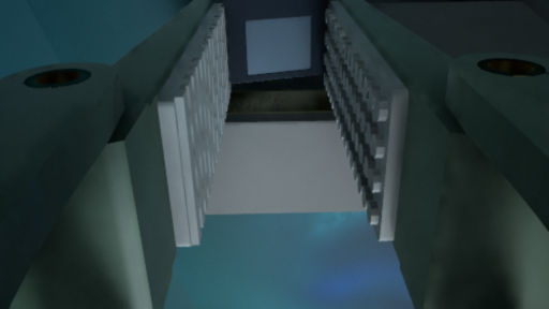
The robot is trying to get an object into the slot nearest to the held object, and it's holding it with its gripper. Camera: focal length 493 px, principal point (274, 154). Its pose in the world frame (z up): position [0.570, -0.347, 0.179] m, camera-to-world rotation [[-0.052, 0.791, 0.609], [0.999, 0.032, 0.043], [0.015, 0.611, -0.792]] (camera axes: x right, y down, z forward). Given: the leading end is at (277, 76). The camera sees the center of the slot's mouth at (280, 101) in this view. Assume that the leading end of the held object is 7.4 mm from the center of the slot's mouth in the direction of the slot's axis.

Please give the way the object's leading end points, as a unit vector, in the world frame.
[0.98, 0.07, 0.20]

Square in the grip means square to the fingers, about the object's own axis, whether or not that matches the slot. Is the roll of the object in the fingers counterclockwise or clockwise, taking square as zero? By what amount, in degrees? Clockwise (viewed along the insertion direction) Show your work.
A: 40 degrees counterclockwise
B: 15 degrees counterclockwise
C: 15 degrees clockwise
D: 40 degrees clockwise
Across its leading end, its midline runs from (229, 81) to (323, 71)
Square in the fingers, that would run from (228, 77) to (326, 75)
So it's rolled about 15° counterclockwise
Final answer: B

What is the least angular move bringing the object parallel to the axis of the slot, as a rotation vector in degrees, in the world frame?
[-1, 11, -1]

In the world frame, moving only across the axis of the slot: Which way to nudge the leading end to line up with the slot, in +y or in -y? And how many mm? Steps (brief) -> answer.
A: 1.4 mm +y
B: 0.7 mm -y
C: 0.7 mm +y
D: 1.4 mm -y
Move right ≈ 0.7 mm, along [-0.06, 1.00, 0.02]
Move away from the camera ≈ 0.4 mm, along [0.00, 0.02, -1.00]
y: 0.7 × 1.0 + 0.4 × 0.02 = 0.7 mm
Final answer: C

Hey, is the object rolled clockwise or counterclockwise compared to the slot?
Counterclockwise

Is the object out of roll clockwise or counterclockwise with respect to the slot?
Counterclockwise

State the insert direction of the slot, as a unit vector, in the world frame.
[1.00, 0.06, 0.00]

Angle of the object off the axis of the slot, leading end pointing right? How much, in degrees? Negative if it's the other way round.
1

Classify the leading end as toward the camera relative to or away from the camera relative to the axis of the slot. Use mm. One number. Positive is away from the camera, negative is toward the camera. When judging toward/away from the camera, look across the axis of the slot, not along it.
-0.4

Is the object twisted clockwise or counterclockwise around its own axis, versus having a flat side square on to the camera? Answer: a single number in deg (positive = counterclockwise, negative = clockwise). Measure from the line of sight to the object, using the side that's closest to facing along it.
16

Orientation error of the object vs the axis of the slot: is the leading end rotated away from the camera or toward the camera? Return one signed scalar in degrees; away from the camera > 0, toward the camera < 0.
-11
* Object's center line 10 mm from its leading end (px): (276, 36)
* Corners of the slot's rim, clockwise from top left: (223, 92), (335, 90), (340, 110), (220, 112)
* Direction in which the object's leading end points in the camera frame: [0.02, 0.90, 0.44]
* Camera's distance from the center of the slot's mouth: 12.9 cm
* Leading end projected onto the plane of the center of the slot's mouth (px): (277, 101)
